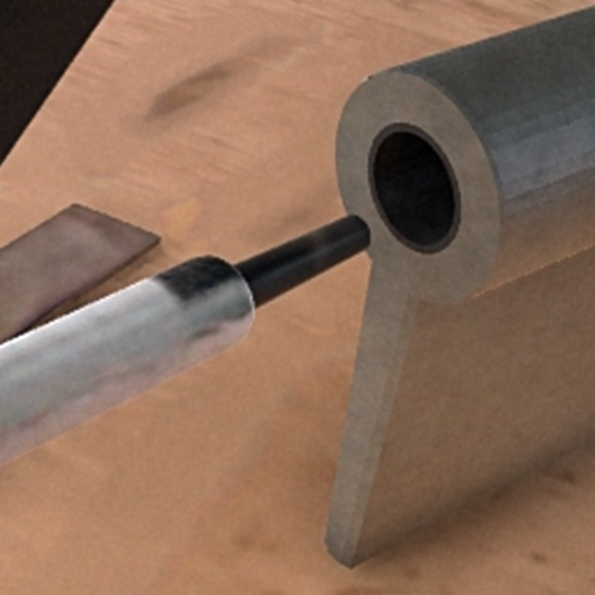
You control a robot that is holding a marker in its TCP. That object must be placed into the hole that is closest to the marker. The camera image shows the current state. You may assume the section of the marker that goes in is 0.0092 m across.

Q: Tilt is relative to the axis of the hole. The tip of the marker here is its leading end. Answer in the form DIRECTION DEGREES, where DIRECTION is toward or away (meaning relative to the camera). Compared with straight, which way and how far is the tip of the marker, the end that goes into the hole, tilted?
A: away 3
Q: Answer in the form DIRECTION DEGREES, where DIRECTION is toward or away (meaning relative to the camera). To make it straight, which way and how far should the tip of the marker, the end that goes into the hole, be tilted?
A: toward 3
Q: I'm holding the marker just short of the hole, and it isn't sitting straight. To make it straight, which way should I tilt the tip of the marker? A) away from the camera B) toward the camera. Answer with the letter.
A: B
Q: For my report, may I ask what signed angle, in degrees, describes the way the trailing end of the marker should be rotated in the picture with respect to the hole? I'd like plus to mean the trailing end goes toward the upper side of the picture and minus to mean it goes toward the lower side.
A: +4°
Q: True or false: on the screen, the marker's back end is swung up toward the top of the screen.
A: False
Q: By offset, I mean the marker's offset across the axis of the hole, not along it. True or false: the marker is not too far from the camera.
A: False
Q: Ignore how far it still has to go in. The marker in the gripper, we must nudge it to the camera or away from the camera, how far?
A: To the camera, 2 mm.
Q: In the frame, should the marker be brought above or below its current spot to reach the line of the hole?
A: Above
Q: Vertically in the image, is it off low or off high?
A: Low
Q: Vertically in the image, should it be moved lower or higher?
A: Higher
